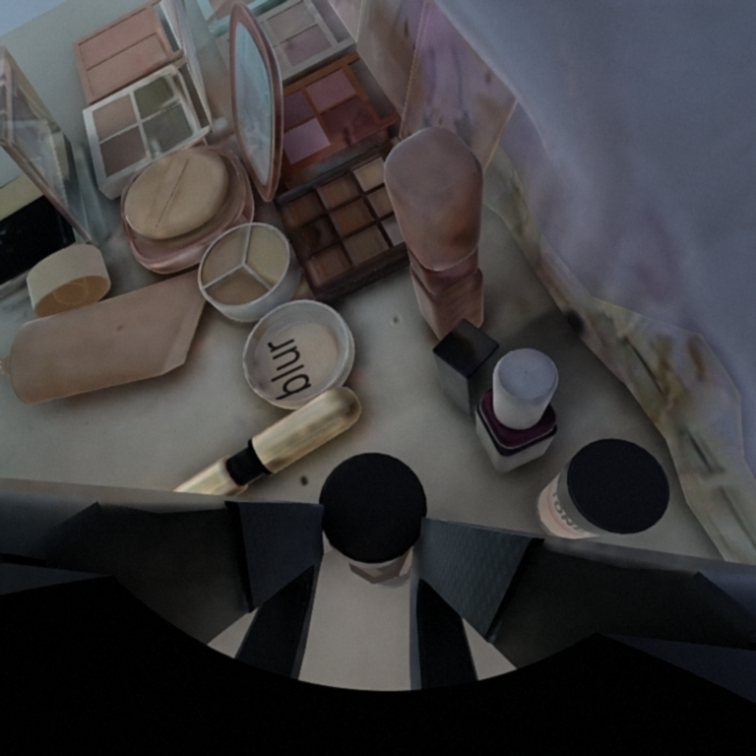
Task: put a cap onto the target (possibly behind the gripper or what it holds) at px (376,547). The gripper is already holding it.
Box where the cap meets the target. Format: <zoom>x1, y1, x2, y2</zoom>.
<zoom>270, 410, 490, 630</zoom>
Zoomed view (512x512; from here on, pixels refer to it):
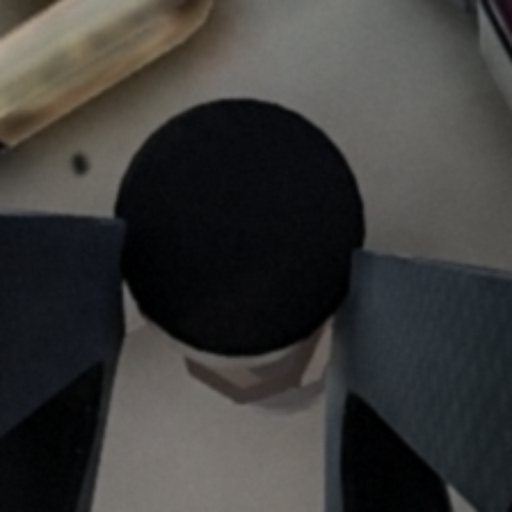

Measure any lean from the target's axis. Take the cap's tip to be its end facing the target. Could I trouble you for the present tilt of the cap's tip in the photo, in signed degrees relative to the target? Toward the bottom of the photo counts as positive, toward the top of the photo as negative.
+5°

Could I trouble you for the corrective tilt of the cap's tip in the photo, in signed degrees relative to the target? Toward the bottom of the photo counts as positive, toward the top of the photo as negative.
-5°

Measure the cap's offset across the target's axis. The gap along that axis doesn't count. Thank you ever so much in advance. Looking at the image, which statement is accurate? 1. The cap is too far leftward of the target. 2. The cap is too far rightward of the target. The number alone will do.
2

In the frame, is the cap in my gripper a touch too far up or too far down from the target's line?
up

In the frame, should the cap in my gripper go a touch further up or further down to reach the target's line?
down

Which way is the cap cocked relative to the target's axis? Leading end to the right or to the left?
left

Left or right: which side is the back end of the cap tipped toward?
Right
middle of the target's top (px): (247, 320)
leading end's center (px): (234, 251)
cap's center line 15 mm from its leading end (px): (239, 221)
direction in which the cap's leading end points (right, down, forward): [-0.04, 0.43, 0.90]
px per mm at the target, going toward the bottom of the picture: 10.9

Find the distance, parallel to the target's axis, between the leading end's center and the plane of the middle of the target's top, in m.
Hard to tell from nearly end-on: about 0.0060 to 0.0190 m. A side view would help.
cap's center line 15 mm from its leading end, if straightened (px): (190, 239)
